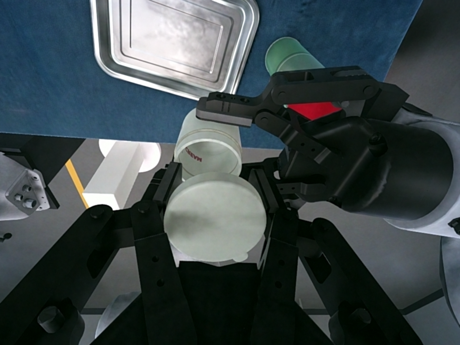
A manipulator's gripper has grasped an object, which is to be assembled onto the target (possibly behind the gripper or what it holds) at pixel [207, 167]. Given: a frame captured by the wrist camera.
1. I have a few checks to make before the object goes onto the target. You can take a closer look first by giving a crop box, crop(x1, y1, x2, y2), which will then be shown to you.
crop(130, 100, 300, 270)
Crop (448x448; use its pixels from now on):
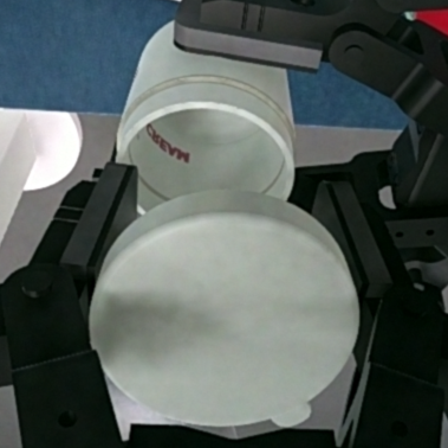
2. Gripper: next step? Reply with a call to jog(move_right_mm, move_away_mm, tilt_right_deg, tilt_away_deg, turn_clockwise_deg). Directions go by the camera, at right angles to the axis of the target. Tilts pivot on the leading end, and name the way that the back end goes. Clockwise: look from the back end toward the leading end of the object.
jog(-6.3, -2.6, -2, 15, 0)
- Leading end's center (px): (226, 300)
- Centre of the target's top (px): (205, 177)
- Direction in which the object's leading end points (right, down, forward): [-0.07, -0.46, 0.89]
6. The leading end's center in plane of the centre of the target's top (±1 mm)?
No
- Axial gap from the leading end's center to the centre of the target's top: 0.0362 m
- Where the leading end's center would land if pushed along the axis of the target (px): (229, 186)
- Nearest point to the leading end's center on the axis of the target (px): (196, 291)
